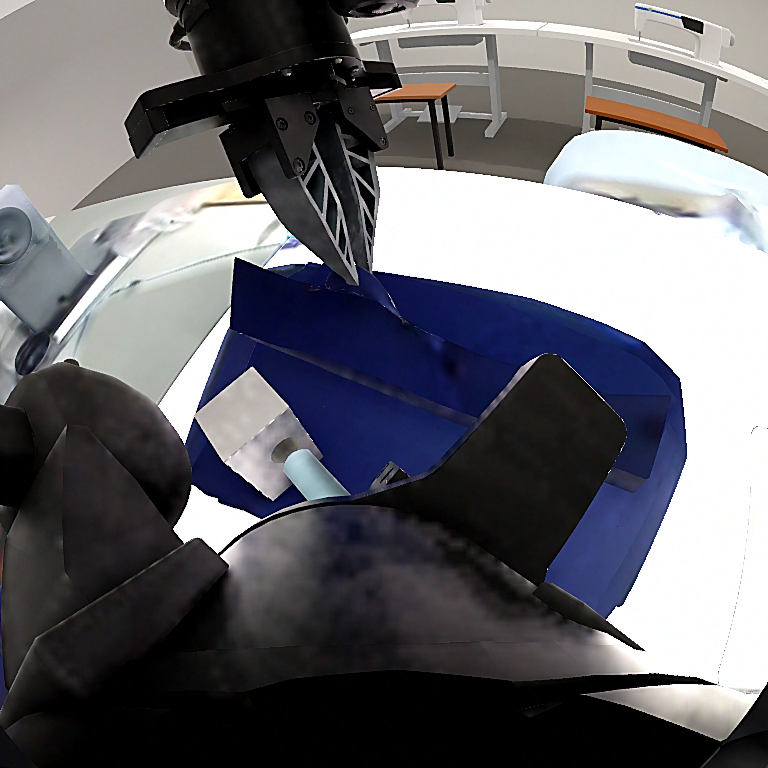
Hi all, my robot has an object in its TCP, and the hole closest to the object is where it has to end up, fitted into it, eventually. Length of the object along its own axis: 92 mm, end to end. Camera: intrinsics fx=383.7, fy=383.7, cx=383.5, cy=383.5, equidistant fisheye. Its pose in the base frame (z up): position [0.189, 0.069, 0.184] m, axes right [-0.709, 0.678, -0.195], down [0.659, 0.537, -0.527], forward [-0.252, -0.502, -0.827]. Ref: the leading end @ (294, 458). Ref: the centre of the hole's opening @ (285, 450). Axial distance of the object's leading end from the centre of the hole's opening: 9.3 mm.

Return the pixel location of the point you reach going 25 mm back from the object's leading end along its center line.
(322, 490)

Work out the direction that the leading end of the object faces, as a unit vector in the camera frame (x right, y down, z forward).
[-0.66, -0.53, 0.53]

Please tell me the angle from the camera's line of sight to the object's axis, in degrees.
56°

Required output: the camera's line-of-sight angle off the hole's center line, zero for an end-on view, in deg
56°

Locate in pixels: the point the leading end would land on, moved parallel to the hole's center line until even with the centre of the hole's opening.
(285, 447)

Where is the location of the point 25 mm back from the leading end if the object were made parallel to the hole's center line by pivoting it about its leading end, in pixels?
(323, 490)

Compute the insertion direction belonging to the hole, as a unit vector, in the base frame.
[0.00, -1.00, 0.00]

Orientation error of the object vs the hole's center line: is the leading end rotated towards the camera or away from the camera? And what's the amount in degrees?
away, 2°

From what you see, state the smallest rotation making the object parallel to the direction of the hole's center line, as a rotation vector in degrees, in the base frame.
[-2, 0, 1]
